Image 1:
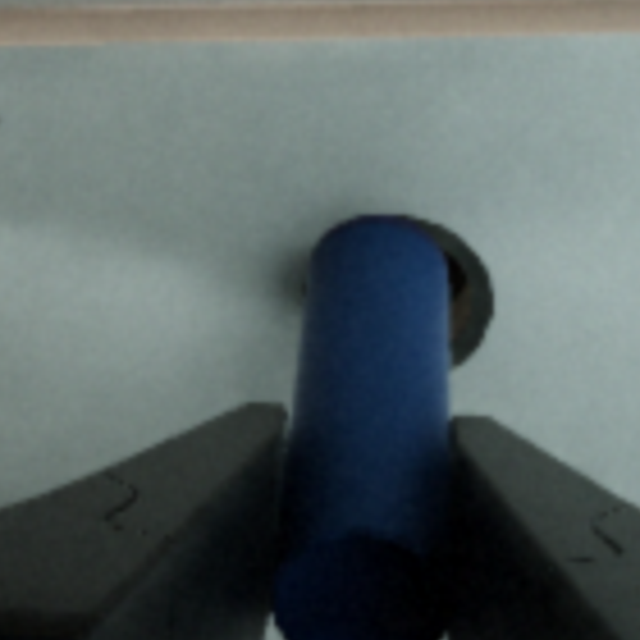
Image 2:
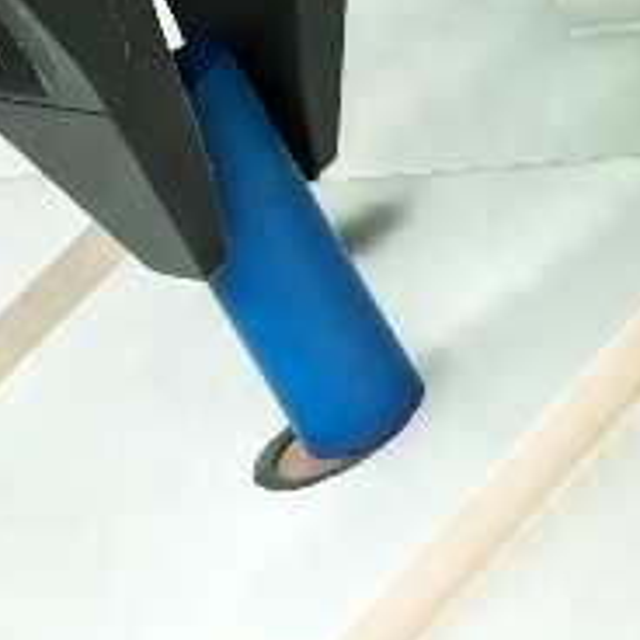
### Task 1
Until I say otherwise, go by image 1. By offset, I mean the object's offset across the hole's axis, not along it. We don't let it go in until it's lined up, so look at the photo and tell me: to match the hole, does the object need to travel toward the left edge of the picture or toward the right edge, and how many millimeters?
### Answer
Toward the right edge, 2.4 mm

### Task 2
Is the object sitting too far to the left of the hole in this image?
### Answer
Yes

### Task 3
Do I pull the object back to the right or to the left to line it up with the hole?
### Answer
right

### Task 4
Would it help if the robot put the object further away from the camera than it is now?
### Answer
Yes

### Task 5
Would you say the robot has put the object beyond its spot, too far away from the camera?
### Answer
No
